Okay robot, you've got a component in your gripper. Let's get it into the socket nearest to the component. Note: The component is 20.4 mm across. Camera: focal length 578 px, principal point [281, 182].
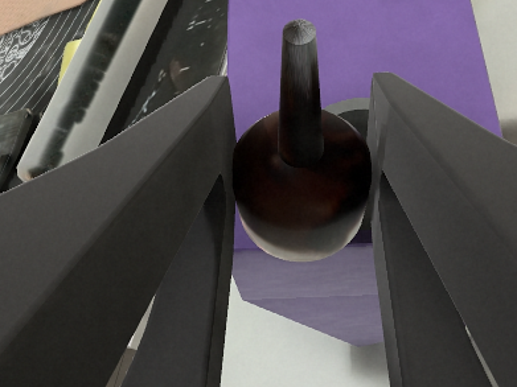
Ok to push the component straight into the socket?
Not yet. Move the component 11 mm right and 13 mm away from the camera. Then guide it straight in.
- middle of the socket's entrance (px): [366, 159]
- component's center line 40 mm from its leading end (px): [298, 46]
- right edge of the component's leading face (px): [363, 210]
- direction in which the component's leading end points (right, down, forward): [0.04, 0.45, 0.89]

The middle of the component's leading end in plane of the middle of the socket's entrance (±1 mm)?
no
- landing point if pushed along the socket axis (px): [302, 220]
